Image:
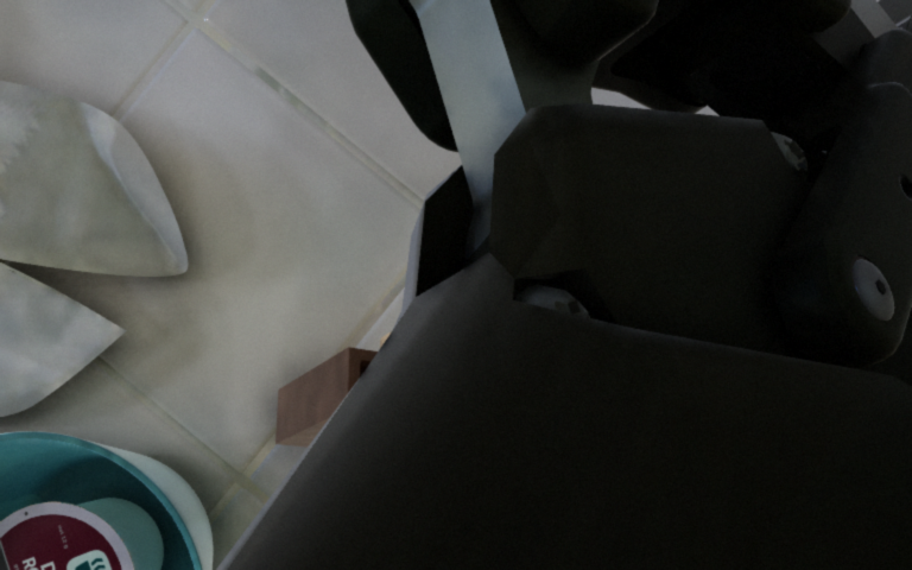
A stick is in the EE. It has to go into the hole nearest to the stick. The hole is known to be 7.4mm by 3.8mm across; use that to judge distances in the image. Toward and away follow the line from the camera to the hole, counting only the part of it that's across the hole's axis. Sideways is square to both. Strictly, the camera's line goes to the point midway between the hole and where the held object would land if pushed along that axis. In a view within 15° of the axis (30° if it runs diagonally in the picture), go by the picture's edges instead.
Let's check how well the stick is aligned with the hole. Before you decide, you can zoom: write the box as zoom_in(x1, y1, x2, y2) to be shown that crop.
zoom_in(320, 280, 450, 410)
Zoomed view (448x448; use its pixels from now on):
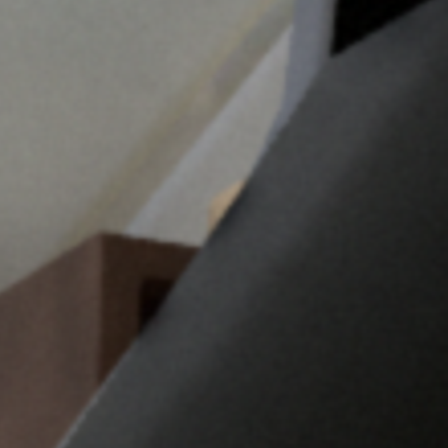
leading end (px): (214, 227)

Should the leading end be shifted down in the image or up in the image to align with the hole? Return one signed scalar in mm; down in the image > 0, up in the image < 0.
+4.6

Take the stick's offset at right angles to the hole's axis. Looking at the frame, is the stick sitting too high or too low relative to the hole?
Too high
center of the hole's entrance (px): (160, 322)

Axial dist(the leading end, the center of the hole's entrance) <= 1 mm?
no

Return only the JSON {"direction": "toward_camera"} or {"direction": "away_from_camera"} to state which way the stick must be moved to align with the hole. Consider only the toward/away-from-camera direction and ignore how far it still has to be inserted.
{"direction": "toward_camera"}

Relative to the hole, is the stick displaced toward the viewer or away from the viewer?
Away from the viewer

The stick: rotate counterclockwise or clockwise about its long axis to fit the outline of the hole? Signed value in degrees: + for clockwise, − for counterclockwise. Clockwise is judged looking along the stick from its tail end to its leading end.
-5
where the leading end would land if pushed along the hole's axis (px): (175, 249)
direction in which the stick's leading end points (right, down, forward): [-0.61, 0.36, 0.71]
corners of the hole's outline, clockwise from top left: (140, 275), (182, 281), (180, 369), (138, 363)
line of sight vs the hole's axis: 30°

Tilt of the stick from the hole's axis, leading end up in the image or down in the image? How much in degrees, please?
Can't tell exactly from this view: somewhere between 6° up and 27° down. A closer look or another angle would help.

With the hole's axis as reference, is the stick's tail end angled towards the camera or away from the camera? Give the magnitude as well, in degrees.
Unclear from this view: probably between 1° away and 34° away. I'd look again from closer, or from another side.
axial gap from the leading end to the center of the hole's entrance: 7.0 mm
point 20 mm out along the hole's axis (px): (274, 260)
